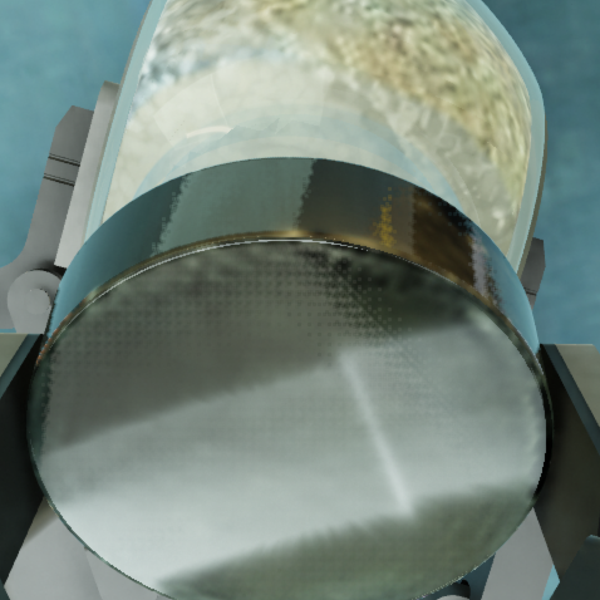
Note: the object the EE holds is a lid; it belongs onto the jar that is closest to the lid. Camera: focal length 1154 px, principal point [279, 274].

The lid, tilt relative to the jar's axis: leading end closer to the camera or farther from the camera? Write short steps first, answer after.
Leading end at [290, 365]
10 mm back along its center line: [289, 415]
If it were straight, that would be at [287, 403]
The difference has a component of 12.5 px farther from the camera
At about 6.75 px/mm, that's 12.5 / 6.75 = 1.9 mm
Its tail end leans asin(1.9 / 10) = 11° that way, so its leading end points closer to the camera
Final answer: Closer
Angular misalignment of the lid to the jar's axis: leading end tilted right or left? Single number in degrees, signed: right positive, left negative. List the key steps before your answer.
Leading end at [290, 365]
10 mm back along its center line: [289, 415]
If it were straight, that would be at [287, 403]
The difference has a component of 2.3 px right
At about 7.85 px/mm, that's 2.3 / 7.85 = 0.3 mm
Its tail end leans asin(0.3 / 10) = 2° that way, so its leading end points left
Final answer: -2
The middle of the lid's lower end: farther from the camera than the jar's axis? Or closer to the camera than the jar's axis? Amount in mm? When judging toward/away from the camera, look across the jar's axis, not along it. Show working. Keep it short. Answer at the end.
Leading end at [290, 365], jar at [290, 320]
Gap along the axis ≈ 24.2 mm
Pushed straight on, it lands at [296, 288]
Its miss has a component of 32.8 px closer to the camera
Scale that way ≈ 5.8 px/mm
Offset = 32.8 / 5.8 = 5.7 mm
Final answer: 5.7 mm closer
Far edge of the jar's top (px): [277, 482]
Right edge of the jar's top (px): [485, 337]
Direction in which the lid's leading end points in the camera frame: [0.03, -0.58, 0.81]
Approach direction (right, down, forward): [0.05, -0.42, 0.91]
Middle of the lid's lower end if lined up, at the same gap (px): [284, 400]
